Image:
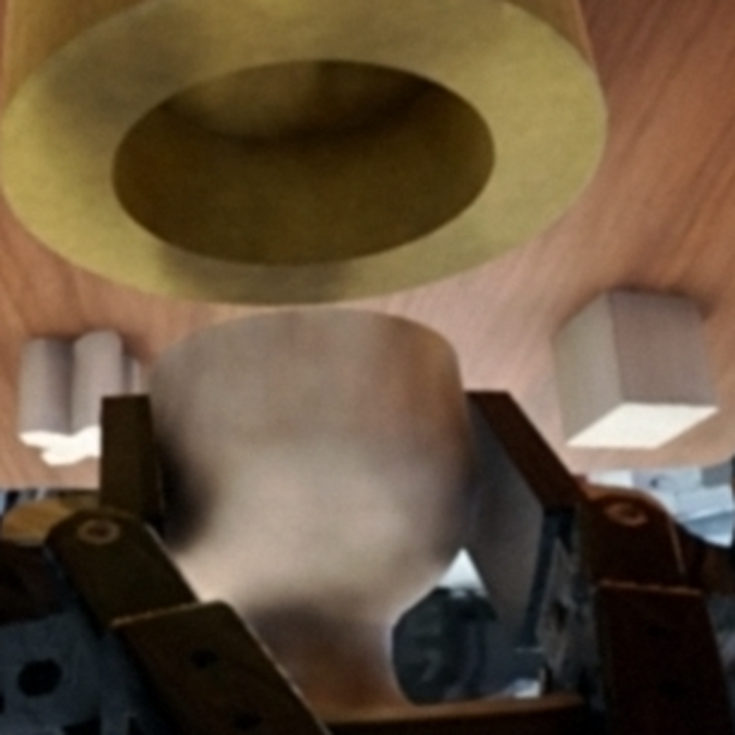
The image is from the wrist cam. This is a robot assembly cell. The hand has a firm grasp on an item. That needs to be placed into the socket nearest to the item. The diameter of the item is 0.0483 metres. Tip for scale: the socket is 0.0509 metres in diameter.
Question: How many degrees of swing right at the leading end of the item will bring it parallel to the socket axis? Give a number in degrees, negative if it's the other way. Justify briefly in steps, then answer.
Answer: Leading end at (302, 376)
30 mm back along its center line: (315, 576)
If it were straight, that would be at (313, 577)
The difference has a component of 2.0 px right
At about 7.23 px/mm, that's 2.0 / 7.23 = 0.3 mm
Its back end leans asin(0.3 / 30) = 1° that way, so its leading end points left
Answer: 1
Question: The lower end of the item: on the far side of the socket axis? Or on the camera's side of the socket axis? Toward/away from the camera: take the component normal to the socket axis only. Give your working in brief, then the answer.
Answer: Leading end at (302, 376), socket at (304, 177)
Gap along the axis ≈ 17.1 mm
Pushed straight in, it lands at (295, 272)
Its miss has a component of 94.5 px away from the camera
Scale that way ≈ 3.41 px/mm
Offset = 94.5 / 3.41 = 27.7 mm
Answer: Far side
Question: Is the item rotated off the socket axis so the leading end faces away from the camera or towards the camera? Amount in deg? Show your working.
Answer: If it were straight, the item would be seen about 68° from end-on
It's seen about 67° from end-on
Its back end leans 68 - 67 = 1° towards the camera, so its leading end points away from the camera
Answer: Away, 1°
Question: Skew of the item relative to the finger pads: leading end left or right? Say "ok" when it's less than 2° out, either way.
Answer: ok
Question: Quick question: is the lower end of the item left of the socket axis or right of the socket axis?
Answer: Left
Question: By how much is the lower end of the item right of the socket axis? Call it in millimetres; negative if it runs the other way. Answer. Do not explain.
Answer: -2.2
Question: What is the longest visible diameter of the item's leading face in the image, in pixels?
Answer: 313 px
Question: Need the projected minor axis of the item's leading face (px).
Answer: 125 px
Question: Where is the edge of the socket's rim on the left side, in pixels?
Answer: (113, 192)
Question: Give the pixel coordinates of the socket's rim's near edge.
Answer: (296, 60)
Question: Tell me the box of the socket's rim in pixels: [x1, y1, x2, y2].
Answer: [112, 59, 494, 265]
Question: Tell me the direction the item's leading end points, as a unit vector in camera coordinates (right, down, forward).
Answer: [-0.01, -0.90, 0.44]
